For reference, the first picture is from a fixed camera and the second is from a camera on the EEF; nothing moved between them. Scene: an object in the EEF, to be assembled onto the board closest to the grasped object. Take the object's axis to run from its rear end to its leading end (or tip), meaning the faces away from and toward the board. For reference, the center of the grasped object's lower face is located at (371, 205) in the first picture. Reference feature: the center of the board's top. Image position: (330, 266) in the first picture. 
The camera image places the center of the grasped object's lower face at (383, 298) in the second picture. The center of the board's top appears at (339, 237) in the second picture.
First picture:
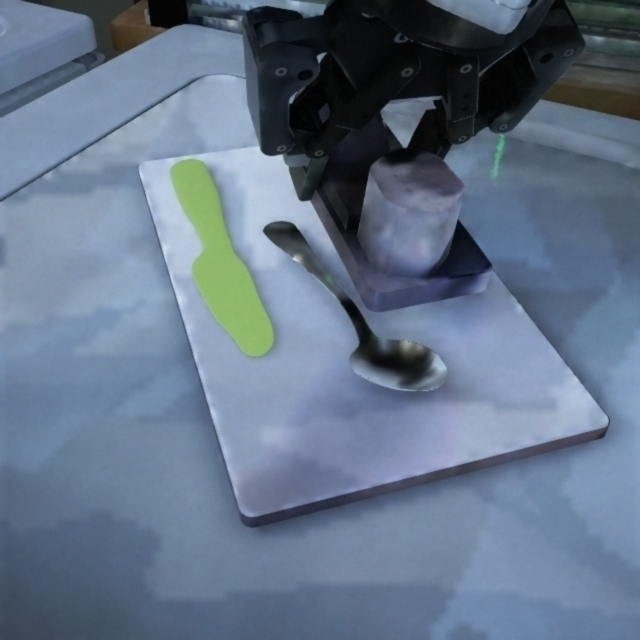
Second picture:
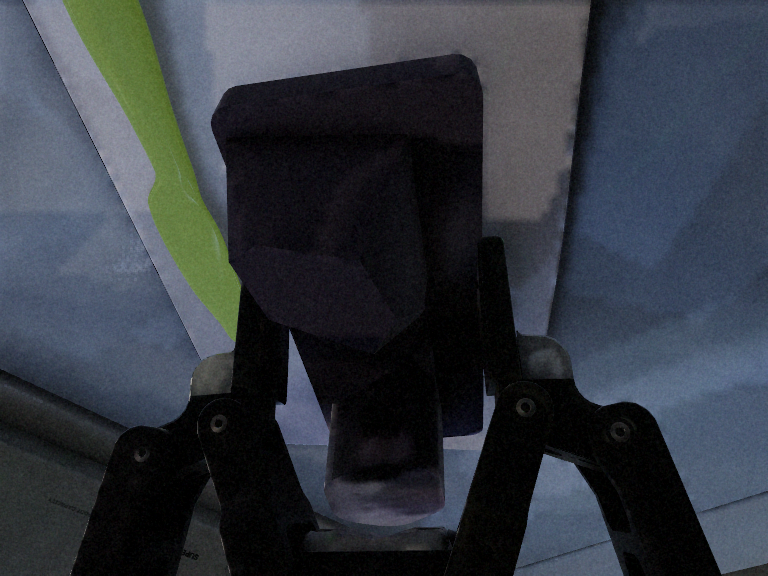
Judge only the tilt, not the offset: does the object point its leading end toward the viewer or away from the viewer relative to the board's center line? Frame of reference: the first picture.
away
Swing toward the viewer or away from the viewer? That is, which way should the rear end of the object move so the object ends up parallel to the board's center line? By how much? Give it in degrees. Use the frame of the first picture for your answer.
away, 4°
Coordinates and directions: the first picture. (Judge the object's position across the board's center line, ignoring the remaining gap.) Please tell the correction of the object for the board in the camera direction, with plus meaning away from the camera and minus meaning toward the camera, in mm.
-6.1 mm
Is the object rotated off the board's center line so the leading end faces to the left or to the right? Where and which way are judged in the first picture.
left
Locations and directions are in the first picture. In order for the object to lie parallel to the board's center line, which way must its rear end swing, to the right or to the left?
left
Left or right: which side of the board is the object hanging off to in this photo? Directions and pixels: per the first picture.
right
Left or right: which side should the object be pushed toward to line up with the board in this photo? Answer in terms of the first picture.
left
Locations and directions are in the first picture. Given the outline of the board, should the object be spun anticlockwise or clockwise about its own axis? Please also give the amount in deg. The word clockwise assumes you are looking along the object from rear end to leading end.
clockwise, 1°
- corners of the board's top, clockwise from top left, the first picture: (136, 161), (378, 128), (622, 422), (242, 517)
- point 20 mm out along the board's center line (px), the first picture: (331, 232)
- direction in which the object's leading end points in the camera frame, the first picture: [-0.12, 0.72, 0.68]
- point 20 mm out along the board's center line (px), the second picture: (329, 271)
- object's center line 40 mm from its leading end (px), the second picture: (381, 411)
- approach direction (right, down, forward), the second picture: [0.10, -0.65, 0.75]
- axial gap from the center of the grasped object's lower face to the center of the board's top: 32.6 mm
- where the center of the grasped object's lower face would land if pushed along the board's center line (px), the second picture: (393, 238)
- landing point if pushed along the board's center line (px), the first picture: (367, 260)
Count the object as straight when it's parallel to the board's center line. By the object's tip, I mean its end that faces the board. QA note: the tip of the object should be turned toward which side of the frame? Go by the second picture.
Right
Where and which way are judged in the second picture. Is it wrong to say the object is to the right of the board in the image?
No
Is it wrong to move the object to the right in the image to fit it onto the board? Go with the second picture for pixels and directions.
Yes
